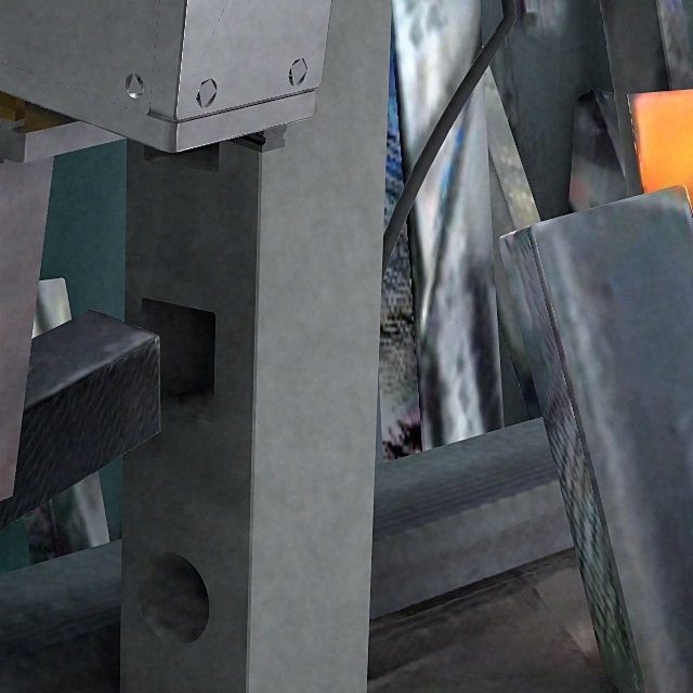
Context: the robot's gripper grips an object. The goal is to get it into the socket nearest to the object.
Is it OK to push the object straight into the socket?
No. Tilt the object's rear end 11.4 degrees toward the top of the picture and 5.4 degrees to the near side, pivoting on its leading end. Turn it 9.6 degrees counterclockwise, as seen from its rear end. Move the object 0.7 mm toward the bottom of the picture. Then slide it straight in.
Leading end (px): (128, 369)
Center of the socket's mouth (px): (177, 359)
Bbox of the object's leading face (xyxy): [94, 306, 161, 432]
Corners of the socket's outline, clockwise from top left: (141, 297), (215, 312), (213, 423), (140, 405)
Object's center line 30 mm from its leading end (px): (40, 417)
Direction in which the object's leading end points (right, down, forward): [0.62, -0.37, 0.69]
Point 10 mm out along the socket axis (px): (149, 366)
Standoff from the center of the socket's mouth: 17.7 mm
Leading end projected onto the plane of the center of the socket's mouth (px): (177, 356)
